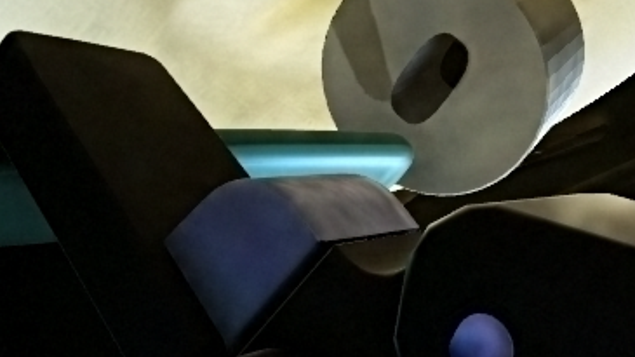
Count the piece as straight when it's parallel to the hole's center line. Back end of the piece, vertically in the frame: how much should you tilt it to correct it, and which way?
14.7°, down
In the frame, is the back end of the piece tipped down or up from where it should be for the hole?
up
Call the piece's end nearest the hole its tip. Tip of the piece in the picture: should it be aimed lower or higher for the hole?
higher
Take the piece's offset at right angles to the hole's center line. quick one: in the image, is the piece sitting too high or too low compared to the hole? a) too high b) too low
b
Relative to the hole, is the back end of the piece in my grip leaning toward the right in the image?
No
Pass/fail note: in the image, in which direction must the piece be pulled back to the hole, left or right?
Right
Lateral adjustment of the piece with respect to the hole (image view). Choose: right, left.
Right
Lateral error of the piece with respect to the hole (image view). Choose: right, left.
Left
